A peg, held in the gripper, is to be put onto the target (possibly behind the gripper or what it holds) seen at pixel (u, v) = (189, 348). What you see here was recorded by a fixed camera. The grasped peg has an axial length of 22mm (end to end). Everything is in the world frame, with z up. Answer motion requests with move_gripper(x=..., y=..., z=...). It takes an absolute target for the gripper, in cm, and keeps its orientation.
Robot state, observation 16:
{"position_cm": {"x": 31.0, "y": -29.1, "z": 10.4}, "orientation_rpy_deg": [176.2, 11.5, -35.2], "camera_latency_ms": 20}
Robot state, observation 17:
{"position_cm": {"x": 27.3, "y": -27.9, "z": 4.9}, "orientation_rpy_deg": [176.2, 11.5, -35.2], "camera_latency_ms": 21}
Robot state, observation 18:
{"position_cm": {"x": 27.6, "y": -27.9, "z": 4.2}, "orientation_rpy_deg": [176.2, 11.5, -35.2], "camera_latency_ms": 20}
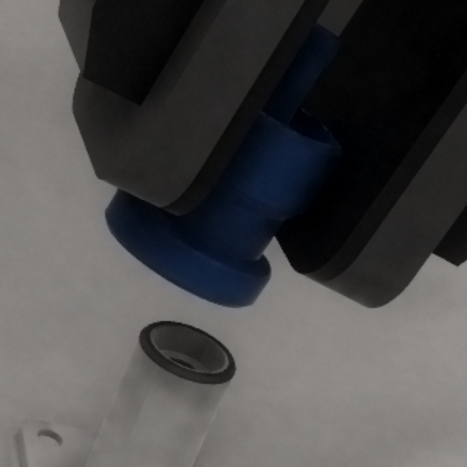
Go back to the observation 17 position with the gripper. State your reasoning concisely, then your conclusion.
Now at {"x": 27.6, "y": -27.9, "z": 4.2}
Move by {"x": -0.3, "y": 0.0, "z": 0.7}
x: 27.6 - 0.3 = 27.3
y: -27.9 + 0.0 = -27.9
z: 4.2 + 0.7 = 4.9
Answer: move_gripper(x=27.3, y=-27.9, z=4.9)

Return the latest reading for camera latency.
20 ms

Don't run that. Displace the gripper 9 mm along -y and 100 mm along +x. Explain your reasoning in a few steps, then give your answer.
Now at {"x": 27.6, "y": -27.9, "z": 4.2}
Move by {"x": 10.0, "y": -0.9, "z": 0.0}
x: 27.6 + 10.0 = 37.6
y: -27.9 - 0.9 = -28.8
z: 4.2 + 0.0 = 4.2
Answer: move_gripper(x=37.6, y=-28.8, z=4.2)
